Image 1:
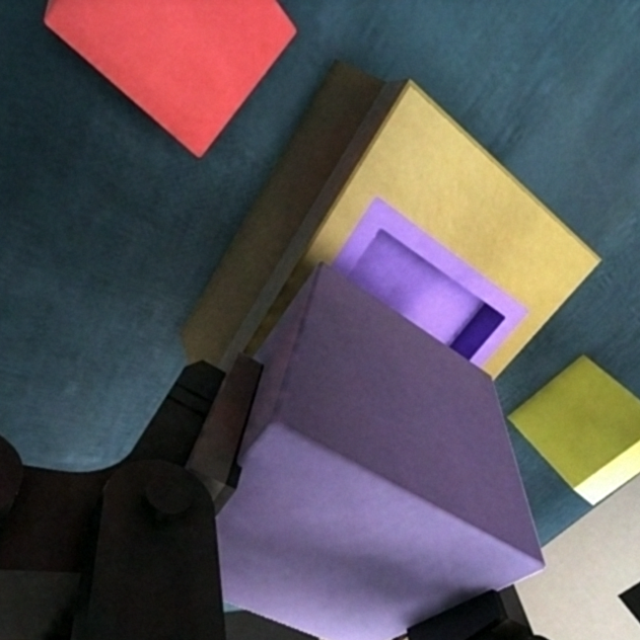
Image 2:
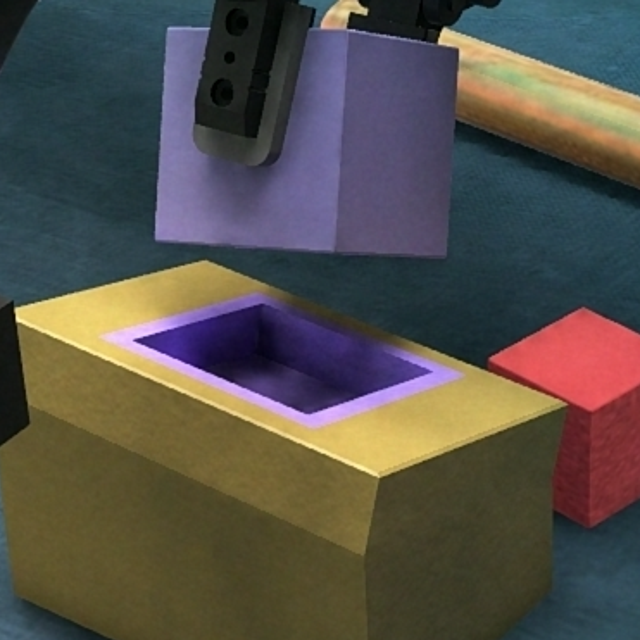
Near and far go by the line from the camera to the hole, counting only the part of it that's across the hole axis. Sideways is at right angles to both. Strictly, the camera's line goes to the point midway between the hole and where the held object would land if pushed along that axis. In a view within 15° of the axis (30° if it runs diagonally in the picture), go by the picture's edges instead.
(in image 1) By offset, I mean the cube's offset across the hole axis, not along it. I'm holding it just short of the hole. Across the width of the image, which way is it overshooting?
To the left.

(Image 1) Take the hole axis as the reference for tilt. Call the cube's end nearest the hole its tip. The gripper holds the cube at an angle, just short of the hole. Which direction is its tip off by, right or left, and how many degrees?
Right, 18 degrees

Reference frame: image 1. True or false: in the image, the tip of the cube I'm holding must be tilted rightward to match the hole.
False

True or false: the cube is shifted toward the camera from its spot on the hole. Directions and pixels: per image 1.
True

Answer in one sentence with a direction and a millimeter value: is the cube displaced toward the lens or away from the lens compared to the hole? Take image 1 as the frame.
It is displaced 8.5 mm toward the lens.
